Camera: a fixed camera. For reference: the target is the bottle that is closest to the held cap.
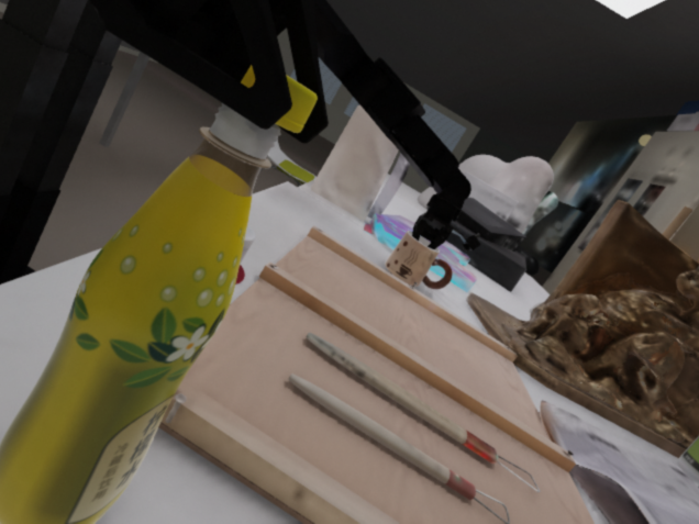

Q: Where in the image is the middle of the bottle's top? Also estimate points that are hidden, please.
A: (254,114)
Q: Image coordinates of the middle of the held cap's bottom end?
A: (267,114)
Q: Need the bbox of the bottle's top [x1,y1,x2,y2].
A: [225, 98, 281, 130]
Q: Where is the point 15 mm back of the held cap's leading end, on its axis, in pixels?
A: (285,82)
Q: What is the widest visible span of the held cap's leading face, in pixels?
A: 77 px
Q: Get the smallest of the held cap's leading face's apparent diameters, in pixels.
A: 8 px
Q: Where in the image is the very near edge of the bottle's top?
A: (251,117)
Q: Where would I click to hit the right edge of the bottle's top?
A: (281,129)
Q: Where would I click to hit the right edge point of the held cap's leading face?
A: (299,133)
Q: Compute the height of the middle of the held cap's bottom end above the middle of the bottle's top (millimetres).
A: 2.4 mm
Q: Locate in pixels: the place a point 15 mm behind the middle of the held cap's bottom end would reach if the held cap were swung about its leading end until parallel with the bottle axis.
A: (284,82)
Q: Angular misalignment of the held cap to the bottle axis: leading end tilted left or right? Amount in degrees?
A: Left, 1°
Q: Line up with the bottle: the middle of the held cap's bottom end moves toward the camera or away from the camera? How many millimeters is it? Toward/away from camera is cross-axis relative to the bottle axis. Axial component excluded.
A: Unclear from this view: somewhere between 14.0 mm toward and 4.0 mm away. I'd look again from closer, or from another side.
